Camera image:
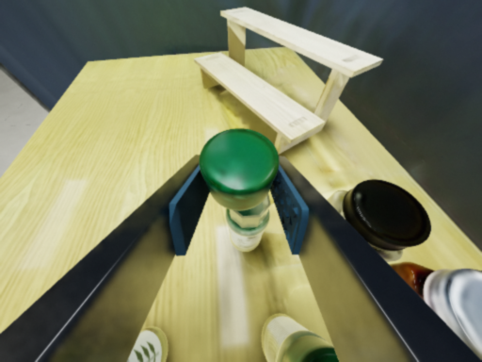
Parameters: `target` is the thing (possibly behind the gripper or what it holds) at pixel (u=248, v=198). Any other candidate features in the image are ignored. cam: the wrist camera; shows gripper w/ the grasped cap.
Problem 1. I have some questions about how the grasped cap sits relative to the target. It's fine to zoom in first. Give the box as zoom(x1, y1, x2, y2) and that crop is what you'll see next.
zoom(170, 160, 290, 280)
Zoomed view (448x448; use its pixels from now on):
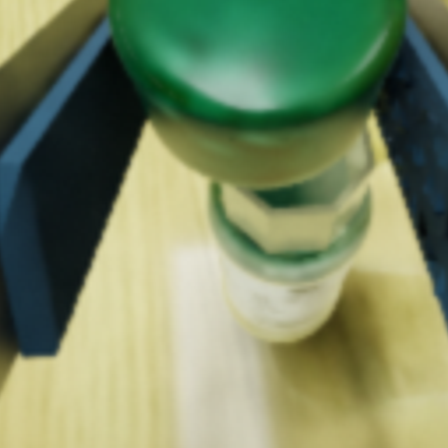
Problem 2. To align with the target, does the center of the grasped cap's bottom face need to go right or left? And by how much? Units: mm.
6.3 mm right
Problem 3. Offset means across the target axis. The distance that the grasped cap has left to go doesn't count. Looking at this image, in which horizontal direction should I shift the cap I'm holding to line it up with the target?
To the right.
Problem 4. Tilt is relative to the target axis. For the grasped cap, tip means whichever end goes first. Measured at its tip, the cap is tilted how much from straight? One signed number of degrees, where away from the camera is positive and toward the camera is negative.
+5°
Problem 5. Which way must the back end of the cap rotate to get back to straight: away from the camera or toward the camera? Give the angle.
Away from the camera, 5°
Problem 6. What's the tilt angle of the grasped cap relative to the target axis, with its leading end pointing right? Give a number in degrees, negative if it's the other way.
0
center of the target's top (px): (294, 141)
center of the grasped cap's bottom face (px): (259, 78)
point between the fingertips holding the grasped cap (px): (259, 41)
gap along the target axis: 19.9 mm
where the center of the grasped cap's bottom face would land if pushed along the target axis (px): (258, 139)
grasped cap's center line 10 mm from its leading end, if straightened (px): (259, 38)
